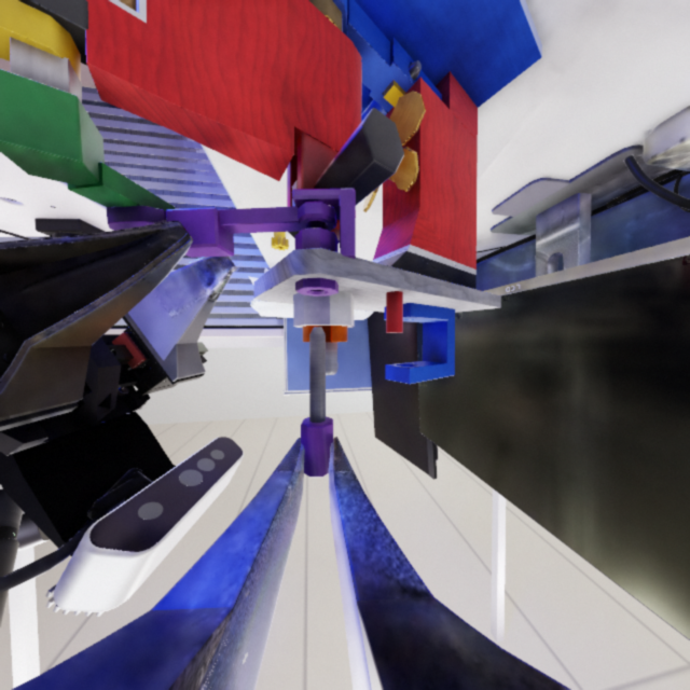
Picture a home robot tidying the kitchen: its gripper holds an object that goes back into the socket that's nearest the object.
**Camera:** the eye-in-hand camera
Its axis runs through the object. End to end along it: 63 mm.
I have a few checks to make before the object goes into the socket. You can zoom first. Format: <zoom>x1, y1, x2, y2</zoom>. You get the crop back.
<zoom>240, 260, 390, 410</zoom>
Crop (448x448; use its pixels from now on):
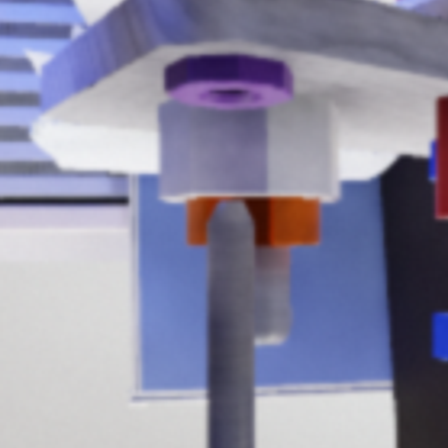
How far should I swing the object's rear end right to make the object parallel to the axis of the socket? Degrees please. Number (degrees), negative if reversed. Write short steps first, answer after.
Leading end at (230, 201)
30 mm back along its center line: (230, 403)
If it were straight, that would be at (232, 401)
The difference has a component of 2.1 px left
At about 6.75 px/mm, that's 2.1 / 6.75 = 0.3 mm
Its rear end leans asin(0.3 / 30) = 1° that way, so its leading end points right
Final answer: +1
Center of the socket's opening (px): (230, 97)
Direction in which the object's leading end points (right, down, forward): [0.00, -1.00, 0.00]
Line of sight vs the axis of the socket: 78 deg
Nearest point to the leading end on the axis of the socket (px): (231, 202)
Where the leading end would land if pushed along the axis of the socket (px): (229, 94)
